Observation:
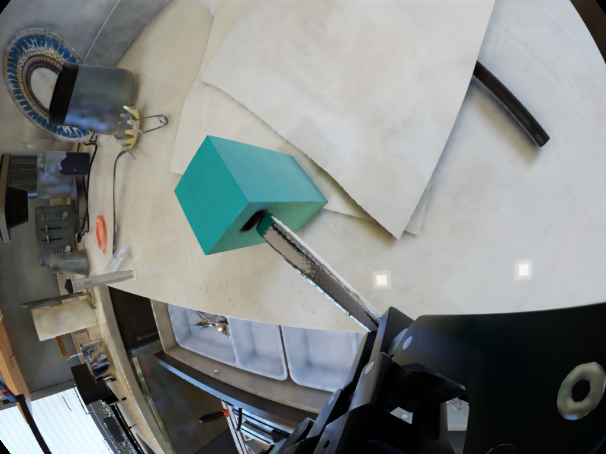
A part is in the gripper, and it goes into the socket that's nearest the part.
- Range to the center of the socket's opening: 15.1 cm
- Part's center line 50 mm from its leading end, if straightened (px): (309, 292)
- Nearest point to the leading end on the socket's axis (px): (254, 223)
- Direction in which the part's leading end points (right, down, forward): [-0.67, -0.56, 0.48]
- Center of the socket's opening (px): (253, 221)
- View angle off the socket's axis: 67.9°
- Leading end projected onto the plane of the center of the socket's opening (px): (258, 217)
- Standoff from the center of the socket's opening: 2 mm
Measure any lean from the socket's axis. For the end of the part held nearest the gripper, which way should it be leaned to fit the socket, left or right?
left
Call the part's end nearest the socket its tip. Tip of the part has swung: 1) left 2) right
1
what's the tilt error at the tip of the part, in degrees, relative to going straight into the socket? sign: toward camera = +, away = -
-16.1°
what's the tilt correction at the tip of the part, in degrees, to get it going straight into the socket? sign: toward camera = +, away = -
+16.1°
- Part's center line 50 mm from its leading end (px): (321, 275)
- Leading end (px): (260, 219)
